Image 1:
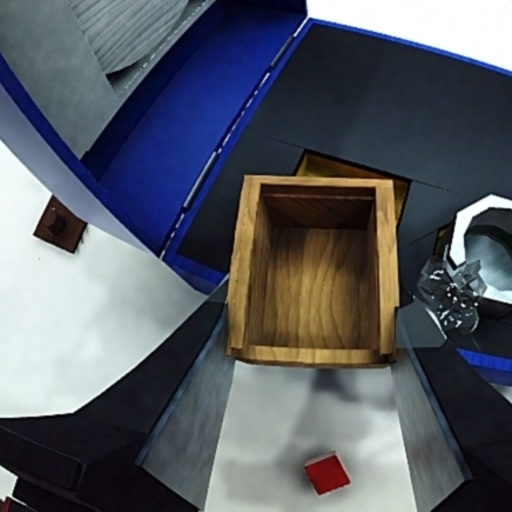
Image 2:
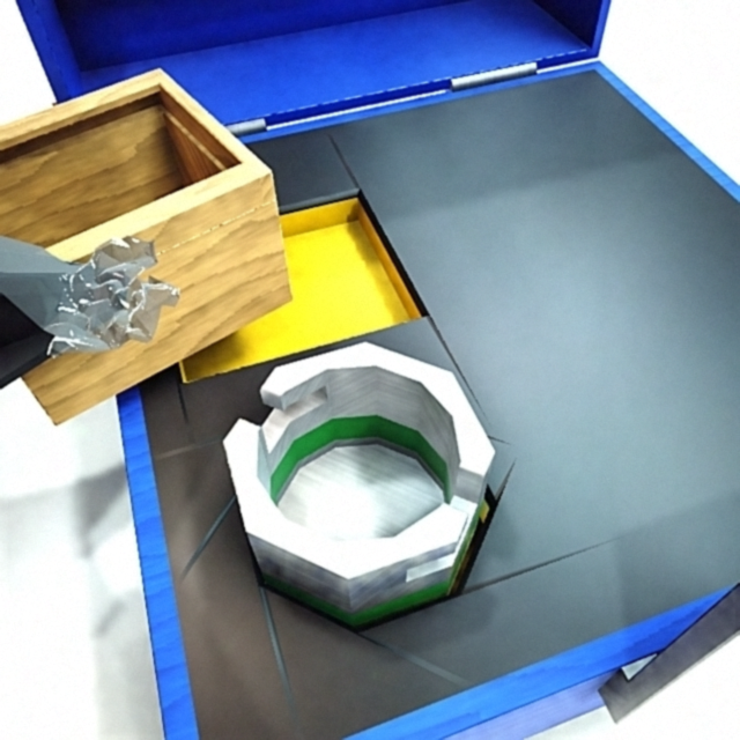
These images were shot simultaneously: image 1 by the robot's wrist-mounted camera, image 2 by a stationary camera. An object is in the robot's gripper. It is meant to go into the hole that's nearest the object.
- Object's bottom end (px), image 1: (317, 292)
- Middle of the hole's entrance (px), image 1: (336, 219)
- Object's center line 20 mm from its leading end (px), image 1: (315, 276)
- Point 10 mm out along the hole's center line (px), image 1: (337, 208)
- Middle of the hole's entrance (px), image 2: (279, 274)
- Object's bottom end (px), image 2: (135, 296)
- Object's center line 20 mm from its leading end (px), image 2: (105, 226)
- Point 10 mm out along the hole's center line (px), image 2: (274, 243)
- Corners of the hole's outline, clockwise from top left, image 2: (146, 238), (358, 188), (428, 314), (178, 383)
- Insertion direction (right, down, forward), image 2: [0.02, 0.61, 0.79]
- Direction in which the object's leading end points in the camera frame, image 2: [0.02, 0.61, 0.79]
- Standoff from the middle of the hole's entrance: 8 mm
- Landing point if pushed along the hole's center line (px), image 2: (145, 319)
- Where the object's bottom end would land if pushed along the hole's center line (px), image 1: (317, 297)

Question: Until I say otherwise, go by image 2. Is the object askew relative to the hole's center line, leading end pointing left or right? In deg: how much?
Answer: 0.4° right

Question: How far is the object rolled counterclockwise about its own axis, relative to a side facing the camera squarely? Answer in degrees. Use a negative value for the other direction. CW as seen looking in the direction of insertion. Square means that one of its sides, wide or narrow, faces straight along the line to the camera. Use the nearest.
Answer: +8.9

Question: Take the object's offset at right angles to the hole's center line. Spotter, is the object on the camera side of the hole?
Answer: Yes

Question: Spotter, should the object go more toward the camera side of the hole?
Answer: No

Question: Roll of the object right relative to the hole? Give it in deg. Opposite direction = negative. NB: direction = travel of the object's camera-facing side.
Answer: +17.2

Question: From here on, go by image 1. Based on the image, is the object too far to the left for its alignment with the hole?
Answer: Yes

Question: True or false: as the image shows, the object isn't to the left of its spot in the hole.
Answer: False

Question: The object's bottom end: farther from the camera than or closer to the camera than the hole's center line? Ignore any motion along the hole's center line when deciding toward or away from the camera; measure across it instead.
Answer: Closer

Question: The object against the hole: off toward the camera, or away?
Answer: toward the camera
